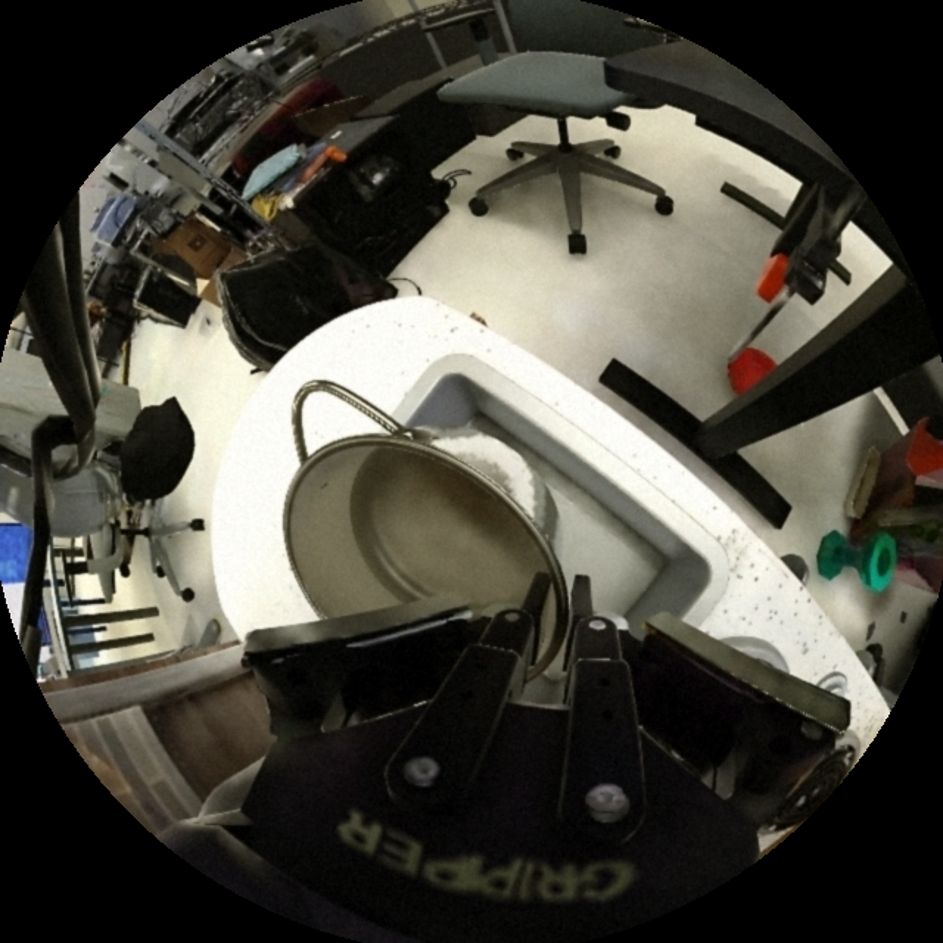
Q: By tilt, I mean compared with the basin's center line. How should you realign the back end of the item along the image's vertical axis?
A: Tilt it up

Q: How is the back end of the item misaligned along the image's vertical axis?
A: Tilted down

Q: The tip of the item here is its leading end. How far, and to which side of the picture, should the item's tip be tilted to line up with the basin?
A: 4° to the left

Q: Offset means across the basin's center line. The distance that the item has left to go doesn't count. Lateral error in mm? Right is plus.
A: -22 mm

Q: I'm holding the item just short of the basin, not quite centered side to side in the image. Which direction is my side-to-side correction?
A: Rightward.

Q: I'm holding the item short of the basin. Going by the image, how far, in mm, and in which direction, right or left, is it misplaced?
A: 22 mm, left

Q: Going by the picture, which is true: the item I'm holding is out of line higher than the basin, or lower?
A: higher

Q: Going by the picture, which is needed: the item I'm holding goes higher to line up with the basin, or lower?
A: lower
